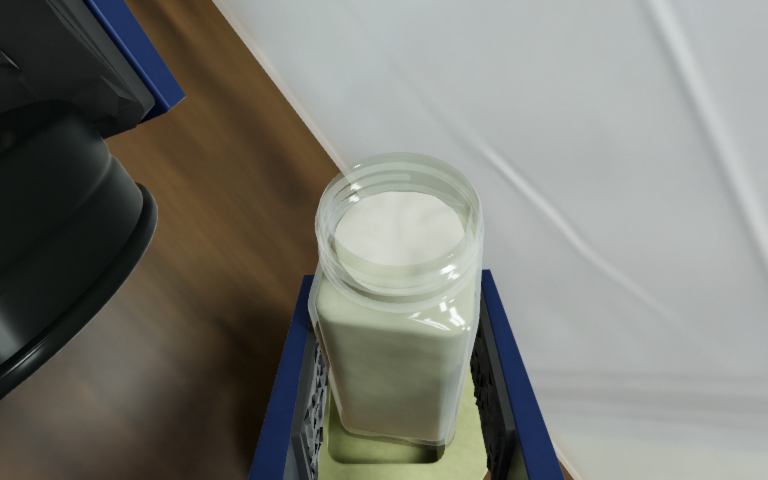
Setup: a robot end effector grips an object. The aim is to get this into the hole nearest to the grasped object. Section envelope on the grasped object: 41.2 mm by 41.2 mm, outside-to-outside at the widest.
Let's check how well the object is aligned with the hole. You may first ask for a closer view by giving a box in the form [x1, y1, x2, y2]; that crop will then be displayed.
[90, 20, 550, 480]
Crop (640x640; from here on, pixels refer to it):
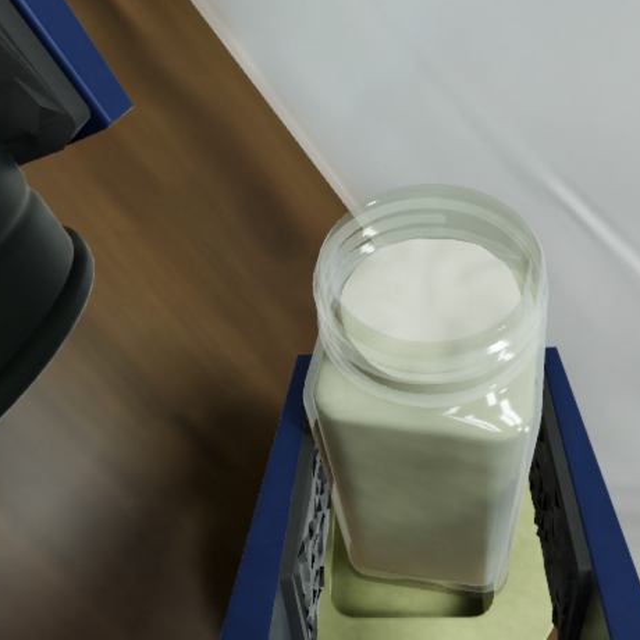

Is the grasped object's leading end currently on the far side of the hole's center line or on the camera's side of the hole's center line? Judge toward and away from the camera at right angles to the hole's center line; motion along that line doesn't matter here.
far side

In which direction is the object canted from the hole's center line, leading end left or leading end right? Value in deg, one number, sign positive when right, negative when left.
6

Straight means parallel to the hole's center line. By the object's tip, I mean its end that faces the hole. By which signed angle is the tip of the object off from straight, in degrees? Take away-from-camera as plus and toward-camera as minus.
+4°

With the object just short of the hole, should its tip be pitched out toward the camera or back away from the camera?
Out toward the camera

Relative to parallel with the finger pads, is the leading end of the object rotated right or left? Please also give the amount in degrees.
0°

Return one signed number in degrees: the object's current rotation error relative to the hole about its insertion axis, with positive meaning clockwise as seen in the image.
11

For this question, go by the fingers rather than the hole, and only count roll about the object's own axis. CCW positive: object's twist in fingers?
-10°

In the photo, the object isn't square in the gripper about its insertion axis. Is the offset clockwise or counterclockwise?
Clockwise

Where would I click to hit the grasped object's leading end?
[434, 511]

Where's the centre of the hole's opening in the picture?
[410, 535]

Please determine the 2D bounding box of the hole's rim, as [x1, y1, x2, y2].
[328, 464, 496, 617]

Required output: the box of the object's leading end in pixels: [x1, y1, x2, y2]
[342, 433, 517, 603]

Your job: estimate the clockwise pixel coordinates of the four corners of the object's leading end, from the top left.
[373, 433], [517, 451], [505, 603], [342, 576]

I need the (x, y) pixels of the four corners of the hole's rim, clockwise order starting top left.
[335, 464], [480, 466], [496, 617], [328, 617]

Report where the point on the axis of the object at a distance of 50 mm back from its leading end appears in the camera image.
[432, 416]

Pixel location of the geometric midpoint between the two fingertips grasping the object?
[427, 400]

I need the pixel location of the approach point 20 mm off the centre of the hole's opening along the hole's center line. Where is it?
[417, 501]

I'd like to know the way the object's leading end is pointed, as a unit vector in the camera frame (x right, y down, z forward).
[0.03, 0.63, 0.78]

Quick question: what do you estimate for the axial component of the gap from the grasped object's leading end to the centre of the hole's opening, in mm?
6 mm

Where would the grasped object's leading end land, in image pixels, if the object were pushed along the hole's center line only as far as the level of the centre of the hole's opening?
[432, 520]
